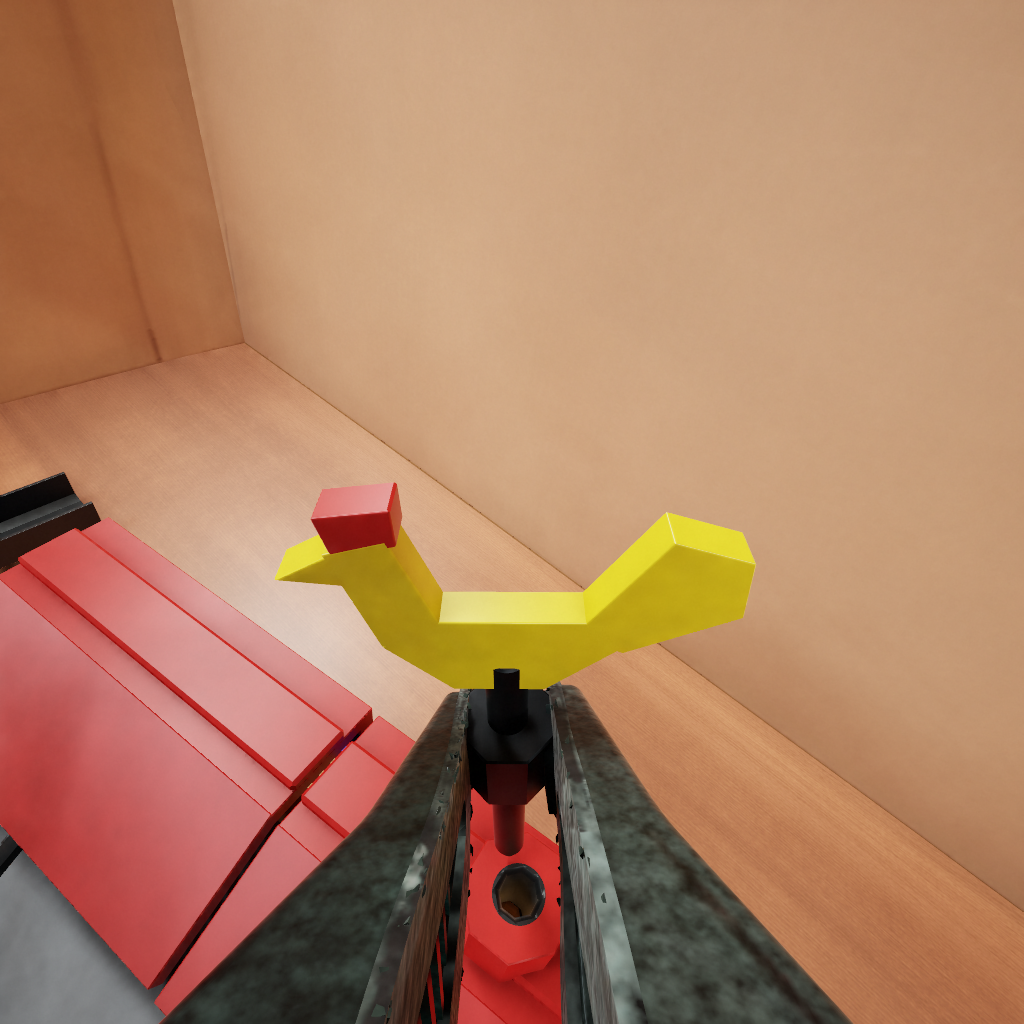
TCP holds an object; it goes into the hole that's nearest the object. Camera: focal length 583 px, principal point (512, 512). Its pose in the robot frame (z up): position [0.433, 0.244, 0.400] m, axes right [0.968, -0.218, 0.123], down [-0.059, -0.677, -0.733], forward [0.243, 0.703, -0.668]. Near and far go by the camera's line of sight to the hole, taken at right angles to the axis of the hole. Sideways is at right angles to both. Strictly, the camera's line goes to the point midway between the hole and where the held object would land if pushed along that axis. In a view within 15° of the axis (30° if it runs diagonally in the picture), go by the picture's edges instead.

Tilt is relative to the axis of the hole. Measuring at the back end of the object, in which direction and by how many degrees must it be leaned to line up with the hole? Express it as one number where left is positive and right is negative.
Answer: -7°
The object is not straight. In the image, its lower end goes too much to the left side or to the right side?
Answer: right
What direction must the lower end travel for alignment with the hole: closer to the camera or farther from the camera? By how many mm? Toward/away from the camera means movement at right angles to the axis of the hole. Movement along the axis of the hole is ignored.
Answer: closer, 5 mm
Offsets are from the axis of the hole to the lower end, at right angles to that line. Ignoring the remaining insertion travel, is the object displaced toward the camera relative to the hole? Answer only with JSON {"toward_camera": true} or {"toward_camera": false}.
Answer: {"toward_camera": false}
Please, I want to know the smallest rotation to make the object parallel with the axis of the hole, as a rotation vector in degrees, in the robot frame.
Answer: [2, 7, 0]
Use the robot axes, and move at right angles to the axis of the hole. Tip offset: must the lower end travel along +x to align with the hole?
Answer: yes
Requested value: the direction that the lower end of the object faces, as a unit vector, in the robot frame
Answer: [0.12, -0.04, -0.99]
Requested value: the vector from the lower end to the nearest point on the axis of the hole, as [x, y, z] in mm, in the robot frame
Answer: [0.7, -7.3, 0.0]
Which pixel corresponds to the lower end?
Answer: (509, 850)
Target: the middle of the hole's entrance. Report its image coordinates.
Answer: (518, 893)
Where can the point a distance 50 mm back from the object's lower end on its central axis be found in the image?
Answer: (507, 729)
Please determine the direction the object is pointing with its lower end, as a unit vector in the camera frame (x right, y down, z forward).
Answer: [0.00, 0.75, 0.66]
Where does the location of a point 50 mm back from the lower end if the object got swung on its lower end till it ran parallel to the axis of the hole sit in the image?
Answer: (549, 735)
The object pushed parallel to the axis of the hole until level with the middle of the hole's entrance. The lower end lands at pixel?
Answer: (507, 854)
